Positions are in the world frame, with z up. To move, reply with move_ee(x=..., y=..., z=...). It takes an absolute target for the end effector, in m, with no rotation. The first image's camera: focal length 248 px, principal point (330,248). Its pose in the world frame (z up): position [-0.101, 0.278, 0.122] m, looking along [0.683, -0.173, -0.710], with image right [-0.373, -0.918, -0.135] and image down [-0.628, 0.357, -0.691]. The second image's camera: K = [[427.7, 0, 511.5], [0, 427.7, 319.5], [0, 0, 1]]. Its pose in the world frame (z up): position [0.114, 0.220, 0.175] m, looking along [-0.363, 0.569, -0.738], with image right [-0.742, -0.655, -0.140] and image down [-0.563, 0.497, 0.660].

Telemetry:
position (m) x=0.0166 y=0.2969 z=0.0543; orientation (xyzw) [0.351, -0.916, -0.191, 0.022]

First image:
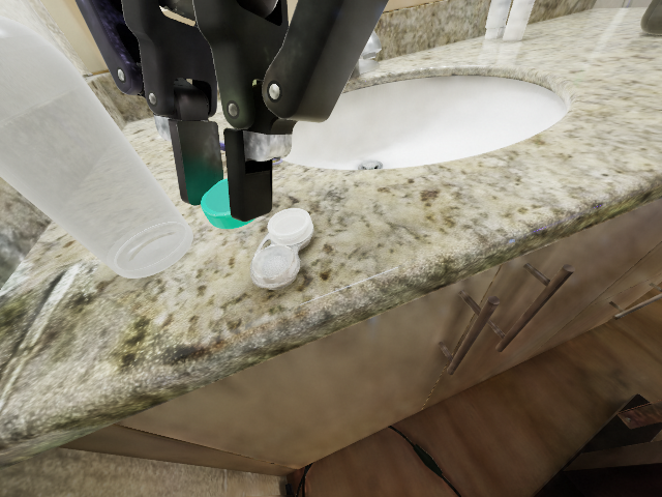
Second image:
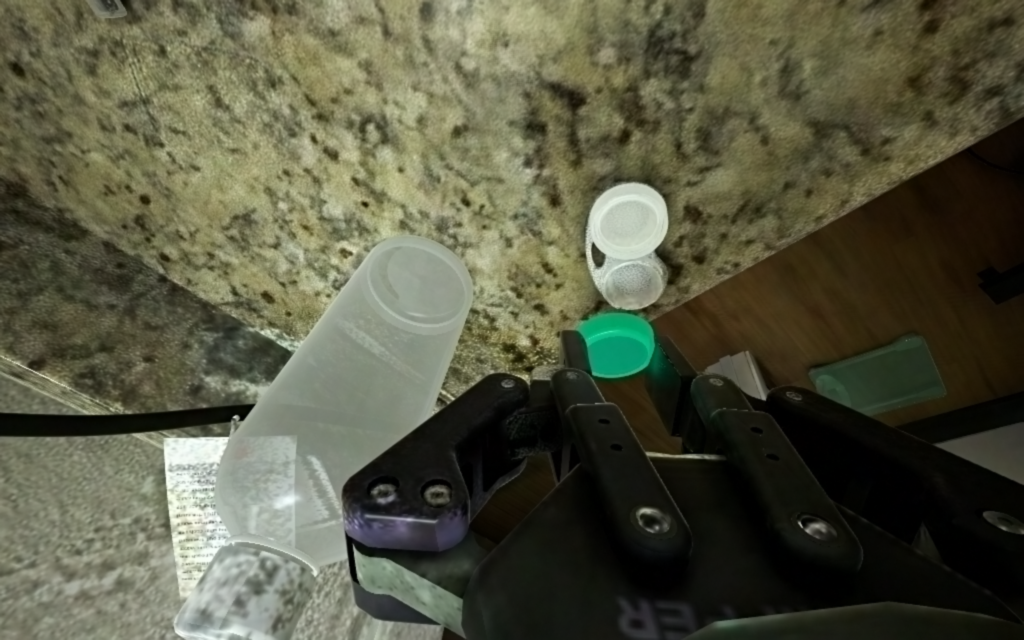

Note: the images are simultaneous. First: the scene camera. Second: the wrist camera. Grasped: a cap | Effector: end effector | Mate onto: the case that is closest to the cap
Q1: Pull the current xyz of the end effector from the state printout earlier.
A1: x=0.0166 y=0.2969 z=0.0543
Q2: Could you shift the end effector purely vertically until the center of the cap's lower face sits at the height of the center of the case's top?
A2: move_ee(x=0.0166, y=0.2969, z=0.0172)
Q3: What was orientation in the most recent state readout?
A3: [0.351, -0.916, -0.191, 0.022]
